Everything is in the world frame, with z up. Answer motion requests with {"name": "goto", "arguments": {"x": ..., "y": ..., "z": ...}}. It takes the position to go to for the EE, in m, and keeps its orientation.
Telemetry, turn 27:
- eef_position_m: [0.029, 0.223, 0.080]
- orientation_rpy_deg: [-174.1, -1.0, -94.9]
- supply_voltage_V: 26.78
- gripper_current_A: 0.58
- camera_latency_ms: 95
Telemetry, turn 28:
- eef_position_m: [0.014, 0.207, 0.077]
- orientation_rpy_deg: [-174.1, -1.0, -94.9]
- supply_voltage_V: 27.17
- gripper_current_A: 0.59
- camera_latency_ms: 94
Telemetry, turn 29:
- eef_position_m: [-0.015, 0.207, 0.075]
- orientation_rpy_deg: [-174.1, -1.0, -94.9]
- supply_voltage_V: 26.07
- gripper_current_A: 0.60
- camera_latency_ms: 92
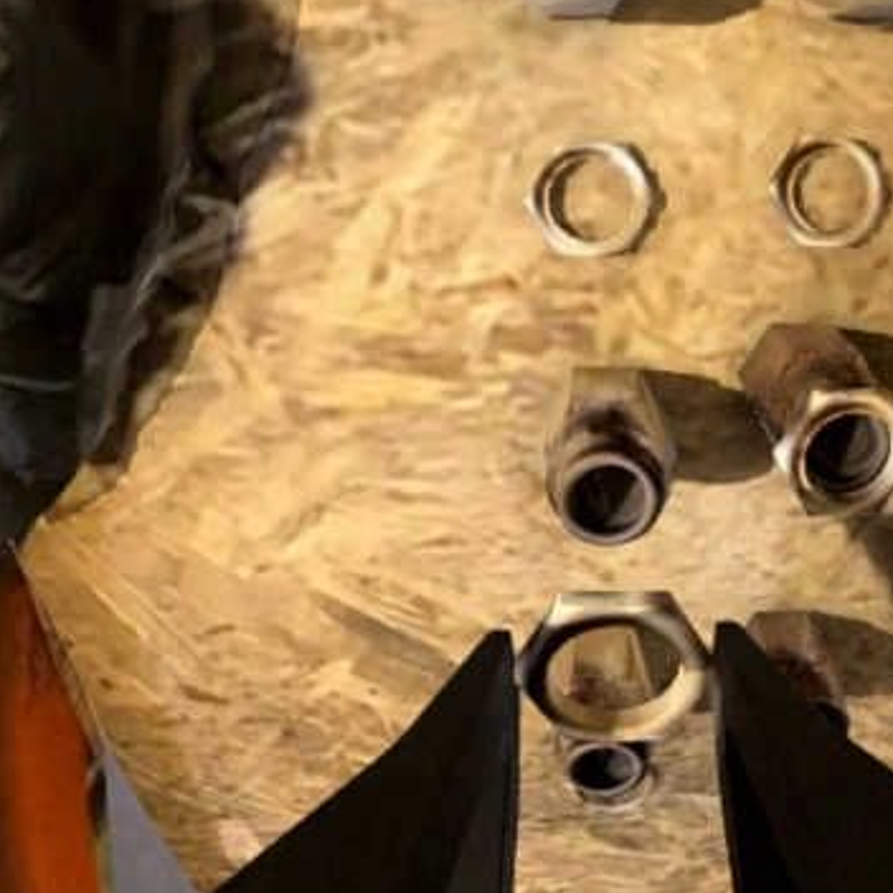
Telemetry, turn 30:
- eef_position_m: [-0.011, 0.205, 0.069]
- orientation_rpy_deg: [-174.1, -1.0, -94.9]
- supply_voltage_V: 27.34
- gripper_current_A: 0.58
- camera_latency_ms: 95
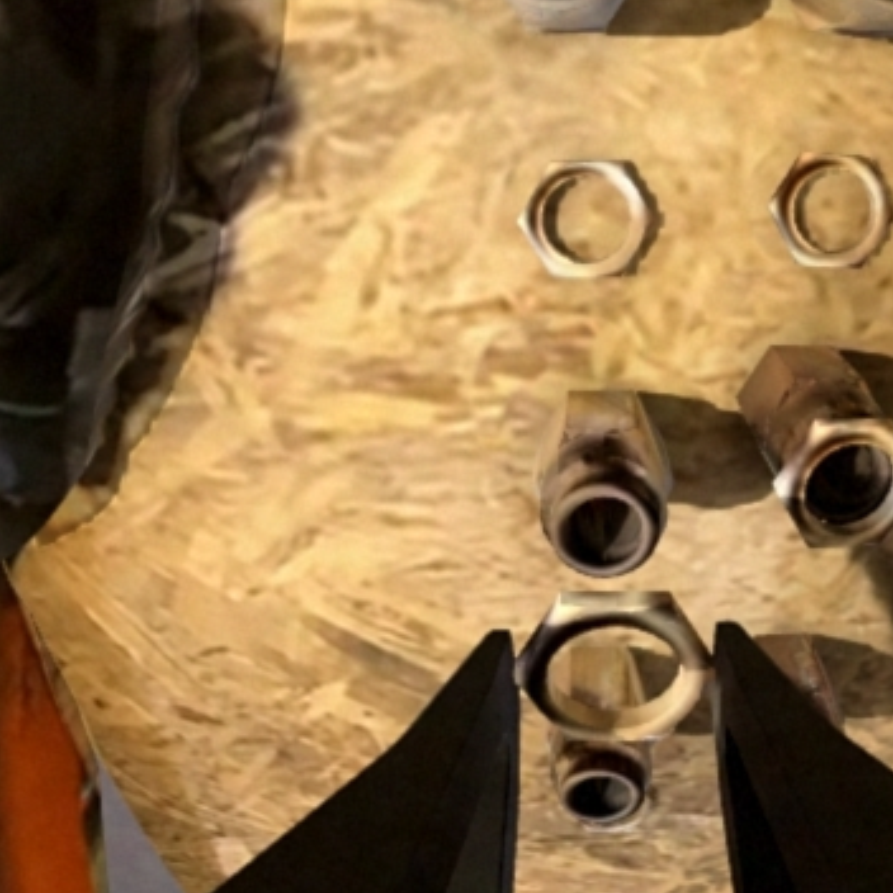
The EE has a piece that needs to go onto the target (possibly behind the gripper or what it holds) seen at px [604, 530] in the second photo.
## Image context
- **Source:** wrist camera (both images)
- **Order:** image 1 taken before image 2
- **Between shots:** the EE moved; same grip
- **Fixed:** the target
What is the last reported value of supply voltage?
27.34 V
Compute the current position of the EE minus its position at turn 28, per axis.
[-0.025, -0.002, -0.008]
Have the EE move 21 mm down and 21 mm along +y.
{"name": "goto", "arguments": {"x": -0.011, "y": 0.226, "z": 0.048}}
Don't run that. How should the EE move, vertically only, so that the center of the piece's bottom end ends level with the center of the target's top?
{"name": "goto", "arguments": {"x": -0.011, "y": 0.205, "z": 0.027}}
